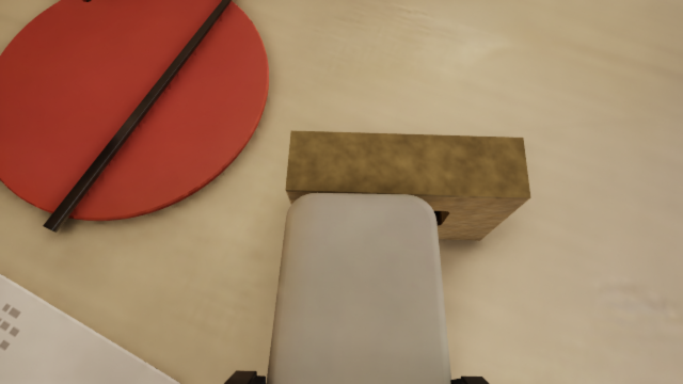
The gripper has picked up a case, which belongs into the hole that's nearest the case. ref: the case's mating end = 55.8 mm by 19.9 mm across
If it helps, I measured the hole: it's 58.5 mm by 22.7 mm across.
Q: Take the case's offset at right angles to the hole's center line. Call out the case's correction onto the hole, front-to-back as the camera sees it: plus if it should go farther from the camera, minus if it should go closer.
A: +26.8 mm
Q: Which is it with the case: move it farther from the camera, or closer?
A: Move it farther from the camera, 26.8 mm.
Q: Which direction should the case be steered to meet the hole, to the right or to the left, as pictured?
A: It should be steered to the right.
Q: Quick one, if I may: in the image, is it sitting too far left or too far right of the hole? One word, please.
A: left
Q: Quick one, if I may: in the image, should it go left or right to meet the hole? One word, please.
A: right
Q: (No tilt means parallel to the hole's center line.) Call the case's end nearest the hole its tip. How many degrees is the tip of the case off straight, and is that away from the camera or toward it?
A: 11°, away from the camera
